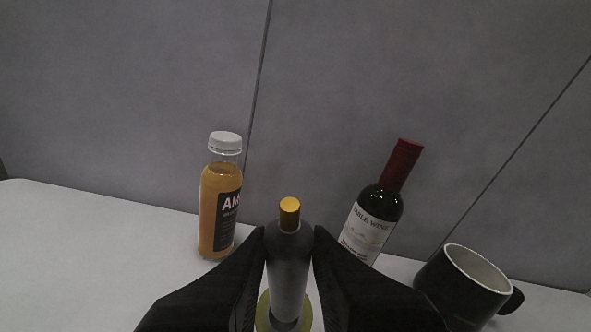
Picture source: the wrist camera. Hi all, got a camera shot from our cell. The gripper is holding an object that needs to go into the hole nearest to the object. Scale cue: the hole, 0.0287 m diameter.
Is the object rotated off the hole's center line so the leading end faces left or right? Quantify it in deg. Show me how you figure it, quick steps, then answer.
Leading end at [286, 302]
50 mm back along its center line: [287, 276]
If it were straight, that would be at [288, 277]
The difference has a component of 0.9 px left
At about 1.43 px/mm, that's 0.9 / 1.43 = 0.6 mm
Its tail end leans asin(0.6 / 50) = 1° that way, so its leading end points right
Final answer: 1° right
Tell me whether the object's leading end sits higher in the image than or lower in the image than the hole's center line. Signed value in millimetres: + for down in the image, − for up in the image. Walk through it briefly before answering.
Leading end at [286, 302], hole at [284, 312]
Gap along the axis ≈ 26.3 mm
Pushed straight in, it lands at [286, 312]
Its miss has a component of 0.5 px up in the image
Scale that way ≈ 1.3 px/mm
Offset = 0.5 / 1.3 = 0.4 mm
Final answer: -0.4
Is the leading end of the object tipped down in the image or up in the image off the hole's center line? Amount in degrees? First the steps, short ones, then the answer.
Leading end at [286, 302]
50 mm back along its center line: [287, 276]
If it were straight, that would be at [288, 277]
The difference has a component of 1.8 px up in the image
At about 1.54 px/mm, that's 1.8 / 1.54 = 1.2 mm
Its tail end leans asin(1.2 / 50) = 1° that way, so its leading end points down in the image
Final answer: 1° down
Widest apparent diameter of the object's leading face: 38 px
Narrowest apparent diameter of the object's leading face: 33 px
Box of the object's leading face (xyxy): [270, 284, 303, 323]
